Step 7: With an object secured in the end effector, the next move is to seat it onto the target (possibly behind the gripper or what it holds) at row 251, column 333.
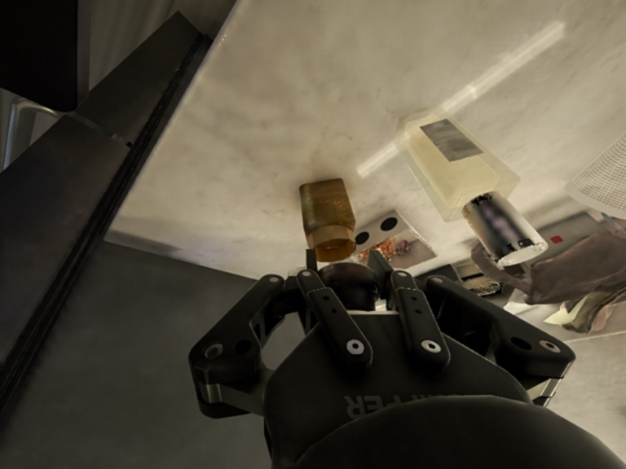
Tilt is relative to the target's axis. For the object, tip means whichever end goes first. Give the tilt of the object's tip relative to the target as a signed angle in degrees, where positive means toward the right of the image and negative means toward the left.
+8°
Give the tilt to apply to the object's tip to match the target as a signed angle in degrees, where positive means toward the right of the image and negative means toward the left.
-8°
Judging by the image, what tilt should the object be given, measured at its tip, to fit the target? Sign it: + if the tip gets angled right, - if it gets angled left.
-8°
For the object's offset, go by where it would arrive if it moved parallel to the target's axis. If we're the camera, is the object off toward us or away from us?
toward us
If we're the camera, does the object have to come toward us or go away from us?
away from us
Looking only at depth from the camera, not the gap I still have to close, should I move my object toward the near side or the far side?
Toward the far side.
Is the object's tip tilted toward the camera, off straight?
No.
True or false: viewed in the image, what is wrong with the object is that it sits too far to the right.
True
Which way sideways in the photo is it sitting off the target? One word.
right
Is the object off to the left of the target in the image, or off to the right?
It's off to the right.
